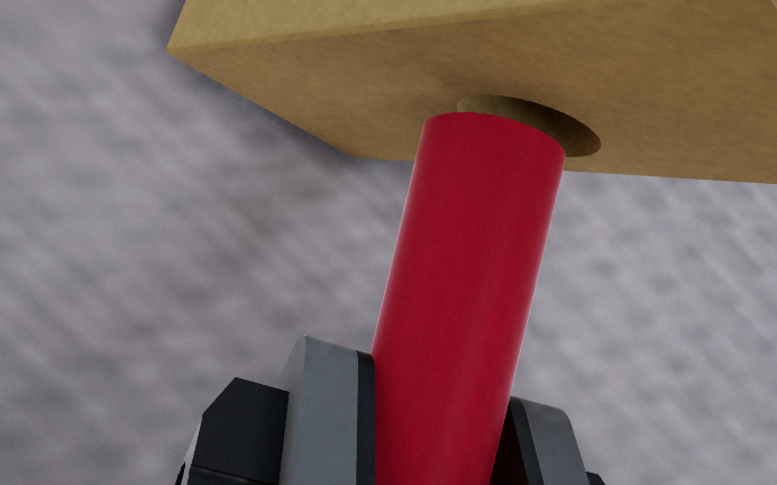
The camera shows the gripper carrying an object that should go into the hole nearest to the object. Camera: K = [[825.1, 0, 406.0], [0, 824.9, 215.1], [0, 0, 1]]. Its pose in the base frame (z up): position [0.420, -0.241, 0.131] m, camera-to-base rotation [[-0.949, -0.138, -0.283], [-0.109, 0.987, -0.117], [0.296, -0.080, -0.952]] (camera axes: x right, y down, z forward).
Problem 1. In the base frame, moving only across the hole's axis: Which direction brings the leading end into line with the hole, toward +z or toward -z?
-z
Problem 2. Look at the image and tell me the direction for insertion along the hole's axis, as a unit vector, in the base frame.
[-0.22, -0.98, 0.00]
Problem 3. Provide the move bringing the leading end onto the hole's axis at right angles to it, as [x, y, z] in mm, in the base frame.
[-5.0, 1.1, -5.4]
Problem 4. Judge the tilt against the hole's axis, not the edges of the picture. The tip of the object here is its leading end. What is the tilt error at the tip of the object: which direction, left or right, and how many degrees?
Left, 4°
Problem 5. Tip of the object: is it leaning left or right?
Left.
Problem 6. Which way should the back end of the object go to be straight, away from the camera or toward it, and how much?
Away from the camera, 5 degrees.
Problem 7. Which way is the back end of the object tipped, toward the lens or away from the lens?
Toward the lens
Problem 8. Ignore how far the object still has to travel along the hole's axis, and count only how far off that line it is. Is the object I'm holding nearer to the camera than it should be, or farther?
It's nearer than it should be.
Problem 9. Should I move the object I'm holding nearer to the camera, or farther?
I should move it farther.
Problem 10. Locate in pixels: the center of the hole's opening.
(527,127)
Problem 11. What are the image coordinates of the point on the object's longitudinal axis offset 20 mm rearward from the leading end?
(449,332)
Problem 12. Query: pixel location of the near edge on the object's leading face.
(500,116)
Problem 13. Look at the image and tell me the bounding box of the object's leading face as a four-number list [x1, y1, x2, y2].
[423, 112, 565, 173]
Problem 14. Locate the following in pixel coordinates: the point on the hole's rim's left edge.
(456,105)
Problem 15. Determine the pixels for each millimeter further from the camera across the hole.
2.9
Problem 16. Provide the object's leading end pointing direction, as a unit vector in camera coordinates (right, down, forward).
[0.24, -0.93, 0.26]
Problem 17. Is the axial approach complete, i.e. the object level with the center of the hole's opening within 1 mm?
No
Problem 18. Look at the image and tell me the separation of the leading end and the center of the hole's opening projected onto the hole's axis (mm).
5
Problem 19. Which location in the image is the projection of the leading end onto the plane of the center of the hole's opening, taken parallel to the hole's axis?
(507,99)
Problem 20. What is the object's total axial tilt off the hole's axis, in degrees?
7
